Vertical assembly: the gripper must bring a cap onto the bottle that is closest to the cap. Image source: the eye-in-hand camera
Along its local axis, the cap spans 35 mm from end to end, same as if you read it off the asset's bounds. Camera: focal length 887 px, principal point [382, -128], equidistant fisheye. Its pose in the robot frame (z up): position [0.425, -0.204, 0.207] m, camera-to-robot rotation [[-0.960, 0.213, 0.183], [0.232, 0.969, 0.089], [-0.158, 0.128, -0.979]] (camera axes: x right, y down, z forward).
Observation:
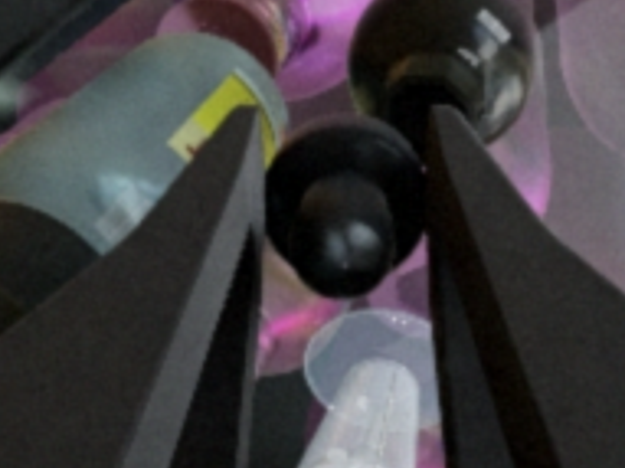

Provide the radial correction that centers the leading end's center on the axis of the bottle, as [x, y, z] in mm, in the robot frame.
[-9.0, 0.0, 0.0]
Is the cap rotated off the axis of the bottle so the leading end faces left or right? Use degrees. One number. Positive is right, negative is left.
-5
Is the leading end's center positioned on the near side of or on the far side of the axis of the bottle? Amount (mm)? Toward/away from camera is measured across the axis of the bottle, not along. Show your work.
Leading end at [345, 186], bottle at [424, 122]
Gap along the axis ≈ 19.9 mm
Pushed straight on, it lands at [370, 130]
Its miss has a component of 26.3 px to the far side
Scale that way ≈ 5.6 px/mm
Offset = 26.3 / 5.6 = 4.7 mm
=> 4.7 mm to the far side
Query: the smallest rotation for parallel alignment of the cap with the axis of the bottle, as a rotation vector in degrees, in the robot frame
[-11, 13, 0]
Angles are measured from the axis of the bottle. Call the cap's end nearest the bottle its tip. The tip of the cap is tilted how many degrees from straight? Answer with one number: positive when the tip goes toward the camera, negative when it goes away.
-17°
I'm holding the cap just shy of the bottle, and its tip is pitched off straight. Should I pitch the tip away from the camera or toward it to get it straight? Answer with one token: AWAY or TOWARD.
TOWARD
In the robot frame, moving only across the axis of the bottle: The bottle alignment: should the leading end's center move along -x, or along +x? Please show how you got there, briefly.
Move right ≈ 7.7 mm, along [-0.85, 0.52, 0.00]
Move to the far side ≈ -4.7 mm, along [0.52, 0.85, 0.00]
x: 7.7 × -0.85 + -4.7 × 0.52 = -9.0 mm
=> -x
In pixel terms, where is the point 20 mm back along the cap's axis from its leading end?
[343, 225]
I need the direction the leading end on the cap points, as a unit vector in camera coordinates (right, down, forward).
[-0.03, 0.12, 0.99]
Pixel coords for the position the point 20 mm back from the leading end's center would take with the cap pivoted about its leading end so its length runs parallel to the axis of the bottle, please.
[313, 260]
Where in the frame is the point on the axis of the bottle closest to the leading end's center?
[407, 178]
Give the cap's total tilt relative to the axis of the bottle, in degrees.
18
